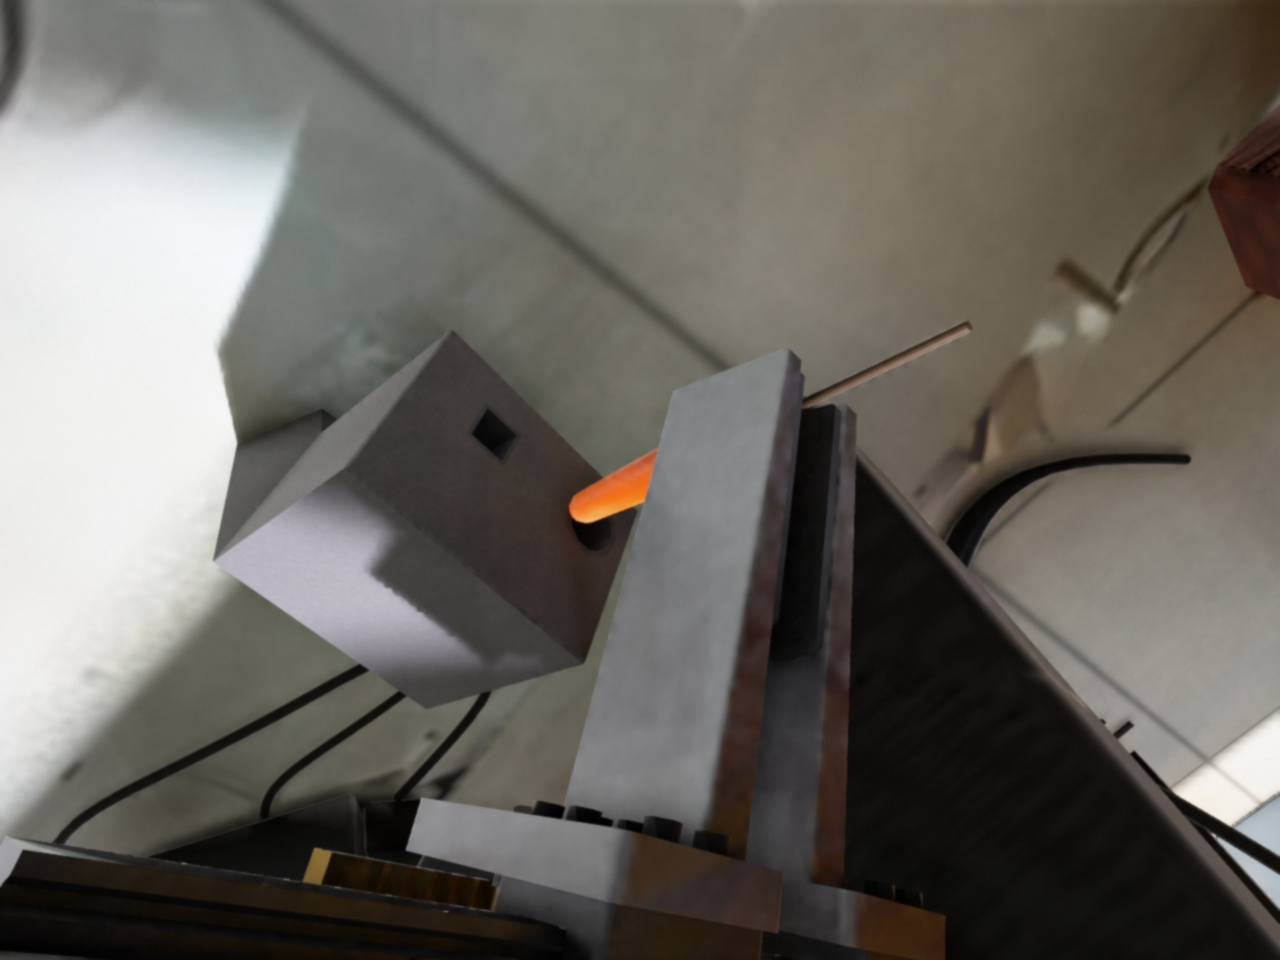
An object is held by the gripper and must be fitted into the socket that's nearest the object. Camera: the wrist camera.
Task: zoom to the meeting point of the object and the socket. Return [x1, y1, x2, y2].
[520, 420, 690, 590]
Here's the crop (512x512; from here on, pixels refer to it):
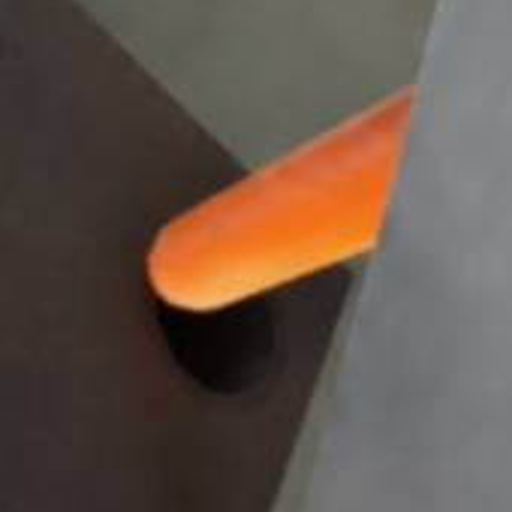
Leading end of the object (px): (174, 273)
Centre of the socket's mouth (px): (215, 316)
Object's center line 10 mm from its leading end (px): (273, 226)
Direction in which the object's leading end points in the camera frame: [-0.73, 0.35, 0.59]
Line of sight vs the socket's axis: 49°
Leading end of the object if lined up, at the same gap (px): (232, 309)
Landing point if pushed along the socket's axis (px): (157, 281)

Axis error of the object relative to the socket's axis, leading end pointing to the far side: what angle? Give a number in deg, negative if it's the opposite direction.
0

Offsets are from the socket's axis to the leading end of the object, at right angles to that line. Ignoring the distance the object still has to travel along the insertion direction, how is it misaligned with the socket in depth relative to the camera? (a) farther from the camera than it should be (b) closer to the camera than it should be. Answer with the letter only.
b

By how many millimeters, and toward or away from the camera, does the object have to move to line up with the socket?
4.2 mm away from the camera.

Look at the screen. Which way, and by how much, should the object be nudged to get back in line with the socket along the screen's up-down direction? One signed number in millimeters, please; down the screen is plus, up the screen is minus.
+4.1 mm

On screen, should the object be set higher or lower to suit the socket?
lower
